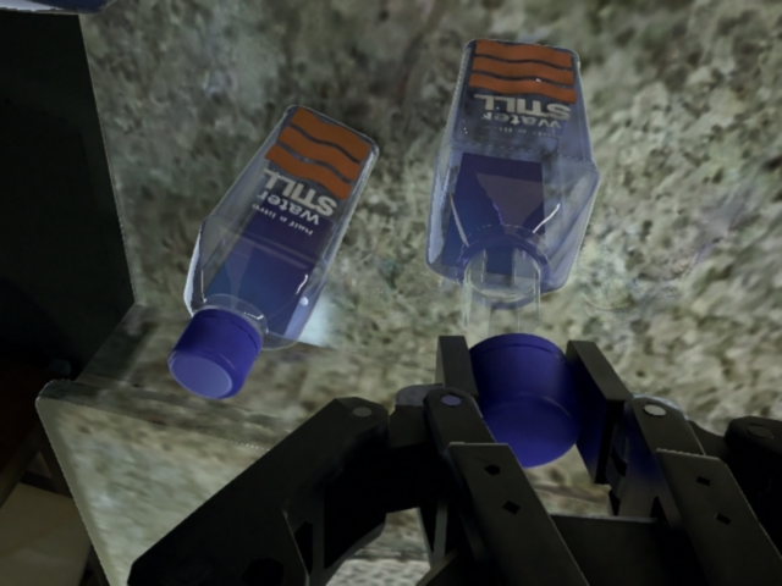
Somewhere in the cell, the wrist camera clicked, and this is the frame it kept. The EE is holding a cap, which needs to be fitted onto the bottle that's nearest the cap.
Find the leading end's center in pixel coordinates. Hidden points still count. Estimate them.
[511, 373]
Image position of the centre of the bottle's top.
[500, 315]
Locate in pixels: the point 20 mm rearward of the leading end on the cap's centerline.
[520, 430]
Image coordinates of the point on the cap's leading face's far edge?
[509, 409]
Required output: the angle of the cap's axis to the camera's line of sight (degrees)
47°
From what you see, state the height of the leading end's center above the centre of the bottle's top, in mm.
25.1 mm
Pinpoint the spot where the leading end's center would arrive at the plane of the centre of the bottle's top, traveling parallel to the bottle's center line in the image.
[513, 314]
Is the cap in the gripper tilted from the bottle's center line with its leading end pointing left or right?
Left
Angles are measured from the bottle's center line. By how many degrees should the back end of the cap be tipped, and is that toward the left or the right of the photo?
8°, toward the left.
